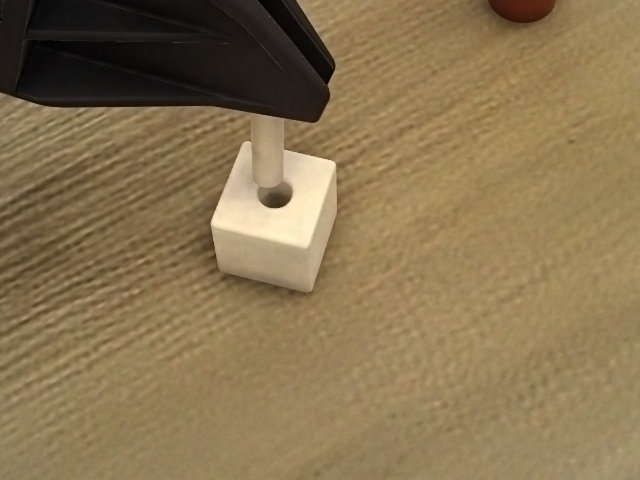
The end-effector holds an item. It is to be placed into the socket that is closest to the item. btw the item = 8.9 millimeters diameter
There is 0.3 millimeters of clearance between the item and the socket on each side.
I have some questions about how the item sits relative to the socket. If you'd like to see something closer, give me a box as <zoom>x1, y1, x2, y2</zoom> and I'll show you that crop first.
<zoom>200, 90, 330, 220</zoom>
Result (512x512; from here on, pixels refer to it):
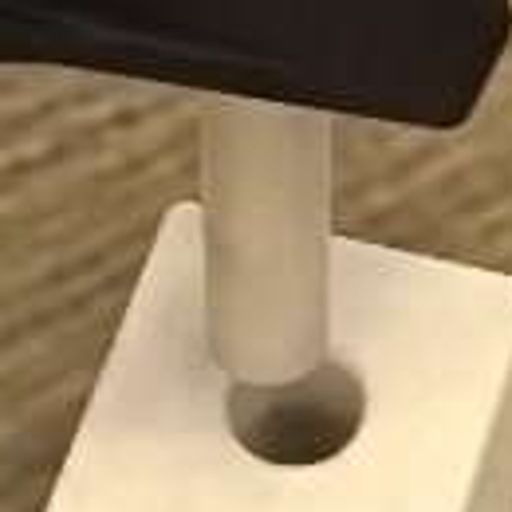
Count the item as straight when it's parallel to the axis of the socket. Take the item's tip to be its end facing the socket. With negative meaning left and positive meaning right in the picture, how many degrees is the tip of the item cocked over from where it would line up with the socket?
-3°
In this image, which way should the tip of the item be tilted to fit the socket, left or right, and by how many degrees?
Right, 3 degrees
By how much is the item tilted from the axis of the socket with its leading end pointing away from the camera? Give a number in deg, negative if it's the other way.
-5
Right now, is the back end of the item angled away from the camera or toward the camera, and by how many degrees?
Away from the camera, 5 degrees
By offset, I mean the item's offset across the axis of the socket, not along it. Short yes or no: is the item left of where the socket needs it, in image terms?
Yes
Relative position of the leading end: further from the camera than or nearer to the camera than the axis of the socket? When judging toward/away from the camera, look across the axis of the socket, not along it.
further
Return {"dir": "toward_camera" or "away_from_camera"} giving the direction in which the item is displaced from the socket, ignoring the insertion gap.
{"dir": "away_from_camera"}
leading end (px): (267, 339)
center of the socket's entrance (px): (294, 401)
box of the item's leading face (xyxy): [205, 291, 328, 388]
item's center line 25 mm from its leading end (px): (264, 112)
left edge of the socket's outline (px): (223, 408)
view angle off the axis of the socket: 32 degrees
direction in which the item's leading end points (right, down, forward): [-0.03, 0.58, 0.82]
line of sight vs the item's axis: 38 degrees
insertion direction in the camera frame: [0.02, 0.50, 0.87]
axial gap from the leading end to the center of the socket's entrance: 2.6 mm
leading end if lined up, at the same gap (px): (293, 382)
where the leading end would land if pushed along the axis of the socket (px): (269, 358)
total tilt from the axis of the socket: 6 degrees
